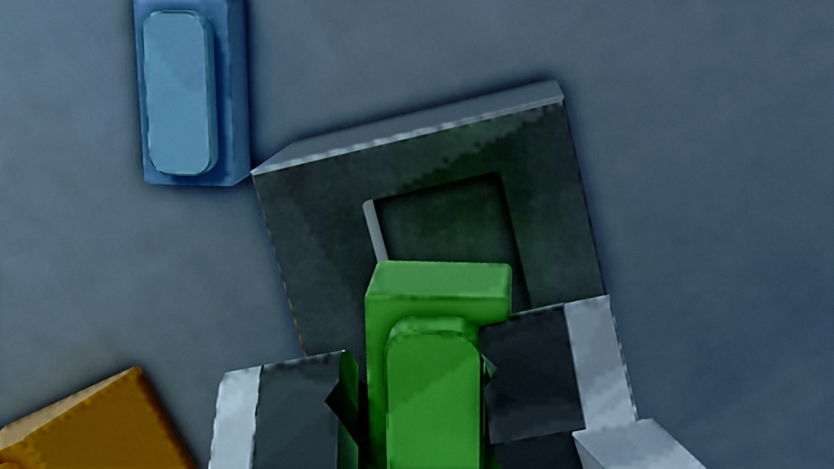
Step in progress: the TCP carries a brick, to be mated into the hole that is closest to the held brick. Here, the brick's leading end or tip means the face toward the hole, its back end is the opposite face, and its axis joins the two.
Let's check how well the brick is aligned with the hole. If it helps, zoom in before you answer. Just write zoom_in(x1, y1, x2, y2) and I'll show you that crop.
zoom_in(260, 39, 690, 469)
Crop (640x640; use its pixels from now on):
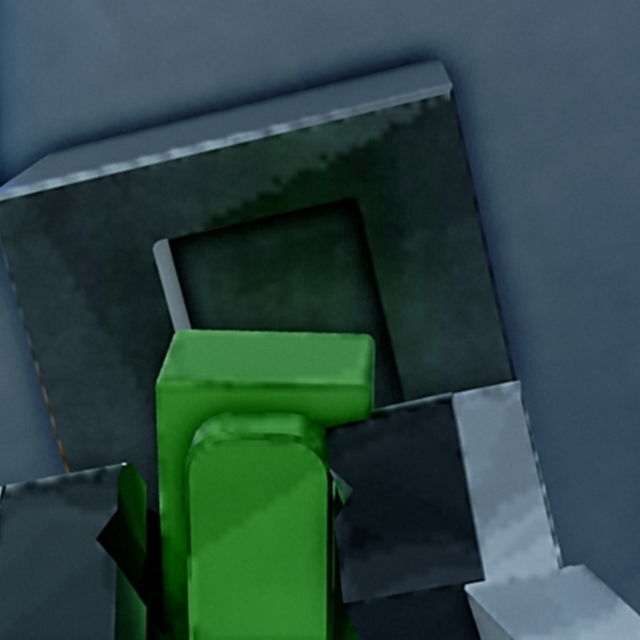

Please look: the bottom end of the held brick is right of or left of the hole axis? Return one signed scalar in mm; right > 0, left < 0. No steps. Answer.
-0.1

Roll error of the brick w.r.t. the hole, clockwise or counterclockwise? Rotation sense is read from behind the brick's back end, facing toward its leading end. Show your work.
Across its leading end, its midline runs from [178, 505] to [371, 512]
Matched to the hole, that would run from [182, 526] to [369, 491]
So it's rolled about 14° clockwise
So: clockwise

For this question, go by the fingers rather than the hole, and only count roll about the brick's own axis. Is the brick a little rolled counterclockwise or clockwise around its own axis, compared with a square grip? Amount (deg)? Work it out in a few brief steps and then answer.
Across its leading end, its midline runs from [178, 505] to [371, 512]
Square in the fingers, that would run from [182, 526] to [369, 491]
So it's rolled about 14° clockwise
So: clockwise, 14°

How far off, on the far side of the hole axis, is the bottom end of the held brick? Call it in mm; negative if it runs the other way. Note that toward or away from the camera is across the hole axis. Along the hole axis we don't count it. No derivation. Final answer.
1.9

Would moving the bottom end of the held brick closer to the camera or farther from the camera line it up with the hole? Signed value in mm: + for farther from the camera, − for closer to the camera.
-1.9

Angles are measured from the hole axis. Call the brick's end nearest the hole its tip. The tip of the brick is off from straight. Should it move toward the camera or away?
away

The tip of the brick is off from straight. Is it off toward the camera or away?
toward

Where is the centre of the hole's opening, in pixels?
[296, 392]

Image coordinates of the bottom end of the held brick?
[274, 509]

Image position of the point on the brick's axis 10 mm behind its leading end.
[264, 571]

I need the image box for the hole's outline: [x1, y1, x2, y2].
[151, 195, 436, 574]

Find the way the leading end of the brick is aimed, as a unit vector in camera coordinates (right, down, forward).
[0.11, -0.33, 0.94]

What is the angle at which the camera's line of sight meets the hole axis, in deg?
18°

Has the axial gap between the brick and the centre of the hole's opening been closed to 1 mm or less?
no

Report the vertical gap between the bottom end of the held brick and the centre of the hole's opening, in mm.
25.7 mm

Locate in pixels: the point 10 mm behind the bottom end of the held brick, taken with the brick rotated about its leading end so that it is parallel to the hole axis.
[265, 560]

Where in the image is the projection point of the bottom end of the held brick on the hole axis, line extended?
[279, 488]

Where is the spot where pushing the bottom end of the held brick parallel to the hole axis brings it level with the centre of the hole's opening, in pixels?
[292, 409]
